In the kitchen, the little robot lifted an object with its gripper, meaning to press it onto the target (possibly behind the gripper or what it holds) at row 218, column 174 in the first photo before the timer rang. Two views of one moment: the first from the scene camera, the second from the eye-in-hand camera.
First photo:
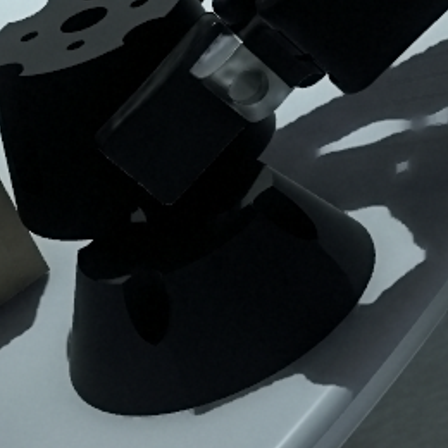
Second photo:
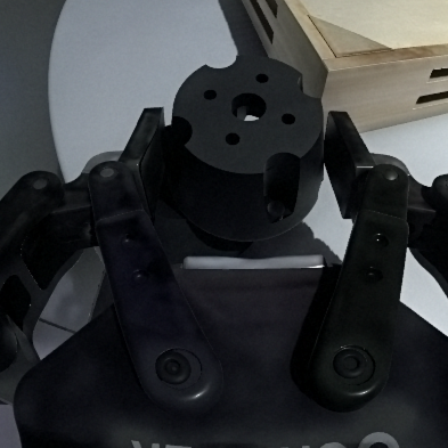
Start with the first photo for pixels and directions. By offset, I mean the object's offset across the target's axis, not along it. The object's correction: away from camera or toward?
Toward the camera.

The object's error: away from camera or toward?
Away from the camera.

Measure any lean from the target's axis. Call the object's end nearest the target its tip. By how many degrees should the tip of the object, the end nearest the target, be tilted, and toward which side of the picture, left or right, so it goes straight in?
3.3° to the right

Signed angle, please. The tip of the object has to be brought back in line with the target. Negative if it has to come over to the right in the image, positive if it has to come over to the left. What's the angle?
-3.3°
